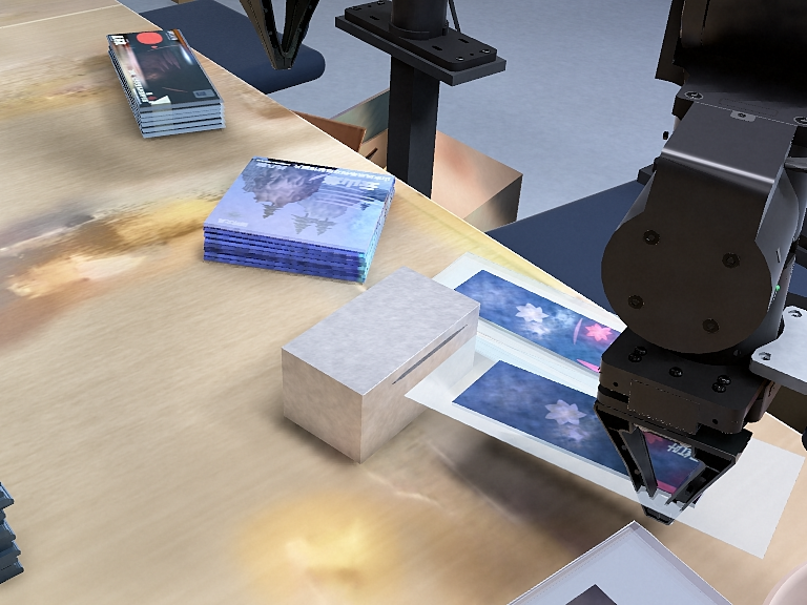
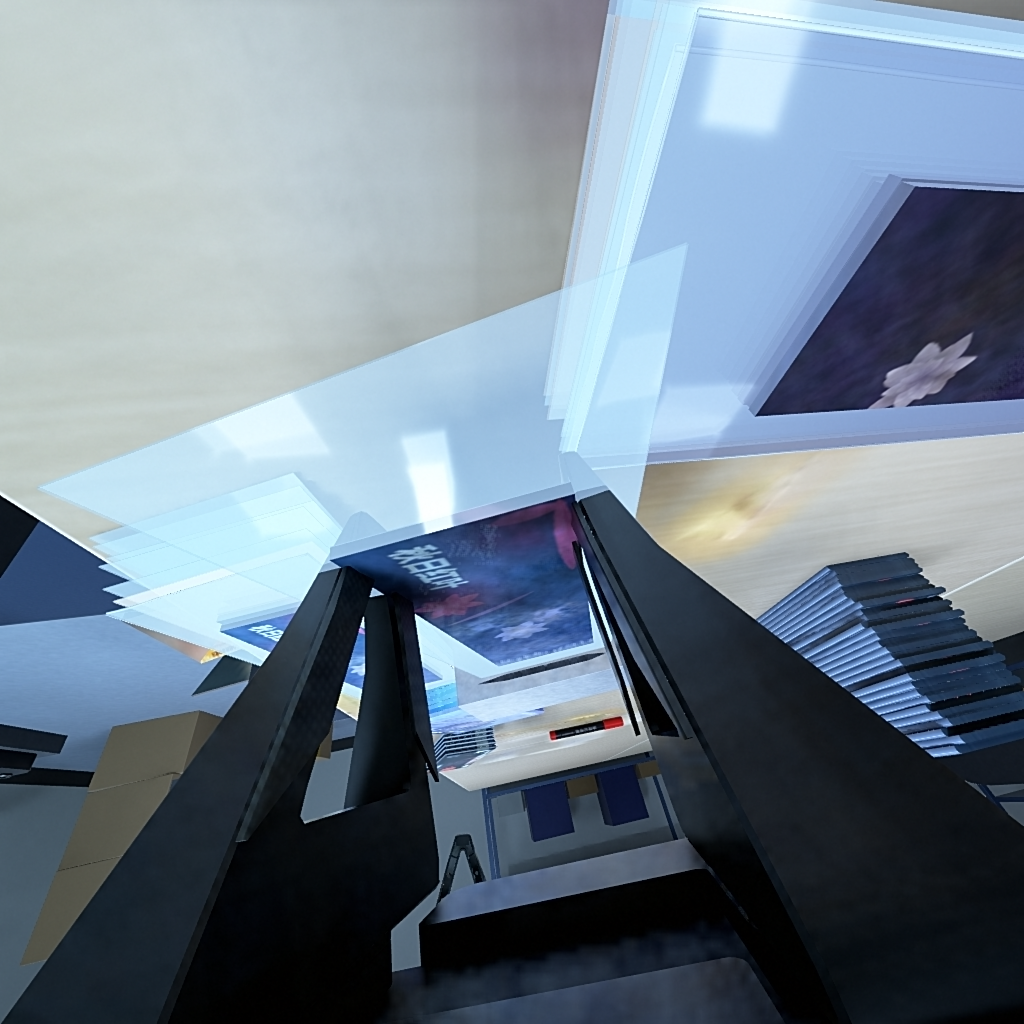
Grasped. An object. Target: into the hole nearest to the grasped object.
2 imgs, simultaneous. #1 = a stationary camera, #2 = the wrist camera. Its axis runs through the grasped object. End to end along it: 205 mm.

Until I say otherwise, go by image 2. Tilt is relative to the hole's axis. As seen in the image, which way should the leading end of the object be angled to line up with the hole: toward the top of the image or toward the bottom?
bottom
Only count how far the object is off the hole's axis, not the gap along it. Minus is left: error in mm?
3 mm
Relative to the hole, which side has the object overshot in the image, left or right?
Right
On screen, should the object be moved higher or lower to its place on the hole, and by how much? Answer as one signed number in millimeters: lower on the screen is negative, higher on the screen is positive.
-1 mm
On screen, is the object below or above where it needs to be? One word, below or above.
above
